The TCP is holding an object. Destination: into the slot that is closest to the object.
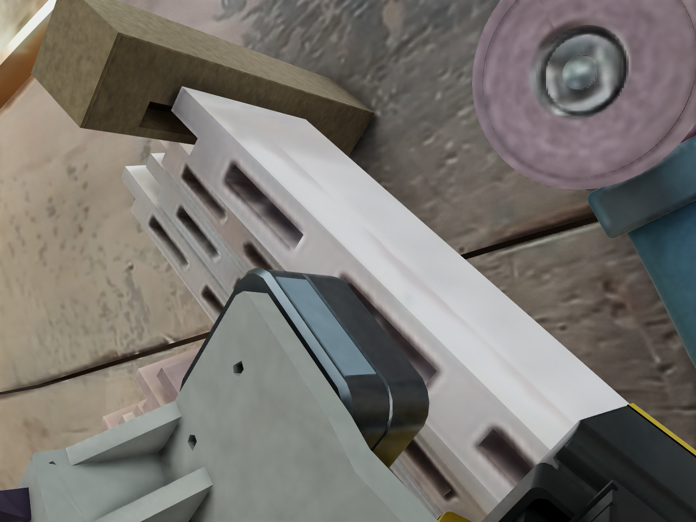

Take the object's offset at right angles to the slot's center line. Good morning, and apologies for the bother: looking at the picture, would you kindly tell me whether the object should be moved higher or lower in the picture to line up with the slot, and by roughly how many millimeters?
Lower, by 14.3 mm
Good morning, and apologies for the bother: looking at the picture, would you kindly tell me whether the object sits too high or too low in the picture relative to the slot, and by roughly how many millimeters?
Too high, by 14.3 mm
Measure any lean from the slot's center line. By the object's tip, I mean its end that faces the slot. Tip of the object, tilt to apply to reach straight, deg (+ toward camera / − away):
3°
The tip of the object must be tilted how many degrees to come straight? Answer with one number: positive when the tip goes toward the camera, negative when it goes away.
+3°
